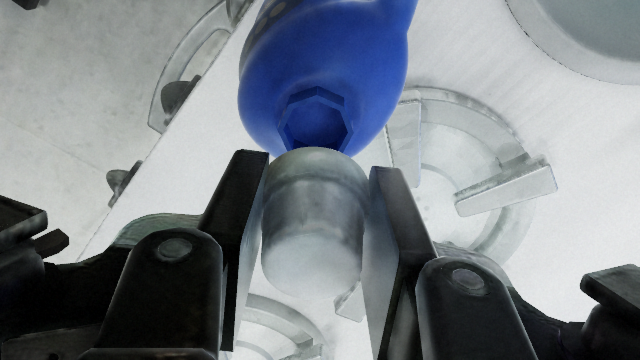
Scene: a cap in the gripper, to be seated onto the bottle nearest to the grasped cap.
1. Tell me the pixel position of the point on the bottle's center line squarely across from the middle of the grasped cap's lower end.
[312, 176]
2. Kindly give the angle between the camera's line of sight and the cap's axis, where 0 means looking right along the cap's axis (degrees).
38
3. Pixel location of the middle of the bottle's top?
[315, 131]
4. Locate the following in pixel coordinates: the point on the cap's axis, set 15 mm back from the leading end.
[312, 237]
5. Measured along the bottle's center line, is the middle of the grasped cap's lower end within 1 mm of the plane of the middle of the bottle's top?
No
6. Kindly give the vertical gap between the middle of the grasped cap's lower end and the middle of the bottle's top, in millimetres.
22.7
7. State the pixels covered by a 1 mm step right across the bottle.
3.9
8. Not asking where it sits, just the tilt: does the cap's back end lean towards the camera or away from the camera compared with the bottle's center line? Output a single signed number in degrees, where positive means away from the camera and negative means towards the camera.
5
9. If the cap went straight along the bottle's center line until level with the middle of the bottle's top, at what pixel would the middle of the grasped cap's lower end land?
[317, 144]
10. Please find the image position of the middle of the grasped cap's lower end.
[314, 191]
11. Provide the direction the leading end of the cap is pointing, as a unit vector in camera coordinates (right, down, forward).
[0.01, -0.59, 0.81]
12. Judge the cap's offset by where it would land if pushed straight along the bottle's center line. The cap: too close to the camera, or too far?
Too far
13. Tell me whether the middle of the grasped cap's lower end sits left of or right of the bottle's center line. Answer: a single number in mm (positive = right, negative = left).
0.8
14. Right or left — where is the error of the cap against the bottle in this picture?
Right
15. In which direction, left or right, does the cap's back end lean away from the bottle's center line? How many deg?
1° right
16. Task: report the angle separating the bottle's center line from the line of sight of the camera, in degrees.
26
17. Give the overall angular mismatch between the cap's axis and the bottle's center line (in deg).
5
